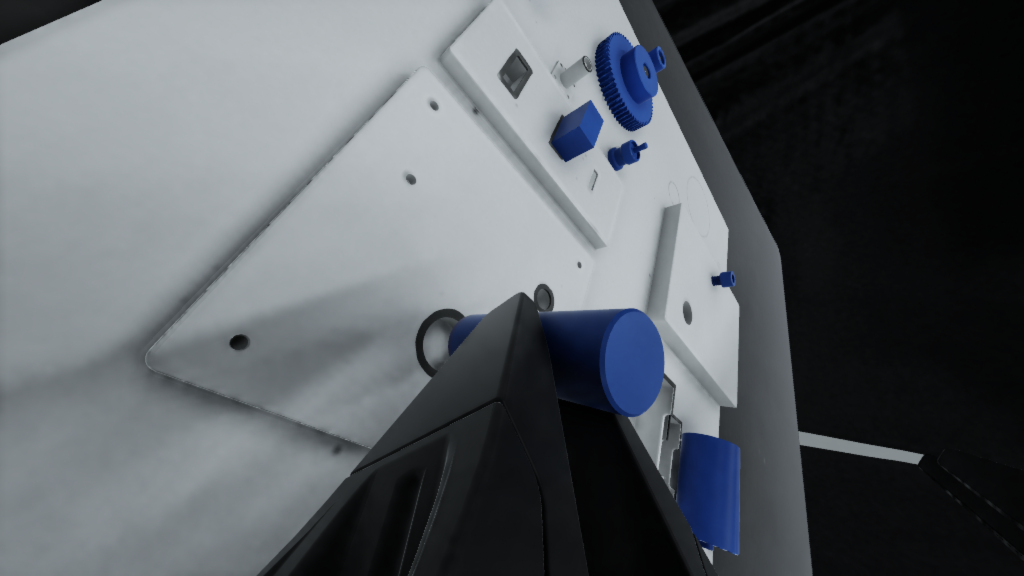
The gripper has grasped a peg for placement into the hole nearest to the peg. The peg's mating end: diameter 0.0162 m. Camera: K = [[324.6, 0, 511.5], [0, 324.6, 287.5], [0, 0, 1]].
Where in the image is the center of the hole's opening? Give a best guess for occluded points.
(447, 344)
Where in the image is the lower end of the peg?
(474, 344)
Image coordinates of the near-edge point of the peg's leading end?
(447, 344)
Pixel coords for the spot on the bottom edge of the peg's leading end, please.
(473, 374)
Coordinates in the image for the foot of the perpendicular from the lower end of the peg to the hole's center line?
(480, 344)
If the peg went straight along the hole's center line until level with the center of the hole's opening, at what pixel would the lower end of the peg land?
(442, 344)
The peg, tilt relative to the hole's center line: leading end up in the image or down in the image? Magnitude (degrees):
up, 3.2 degrees
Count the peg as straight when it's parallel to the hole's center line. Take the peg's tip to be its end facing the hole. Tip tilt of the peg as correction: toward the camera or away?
As correction, the tip should be tilted 6.6° toward the camera.
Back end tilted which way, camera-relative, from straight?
Toward the camera.
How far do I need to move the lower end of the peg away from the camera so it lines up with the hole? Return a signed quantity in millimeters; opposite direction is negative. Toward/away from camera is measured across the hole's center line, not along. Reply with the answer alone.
2
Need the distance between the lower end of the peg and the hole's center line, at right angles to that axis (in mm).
2 mm
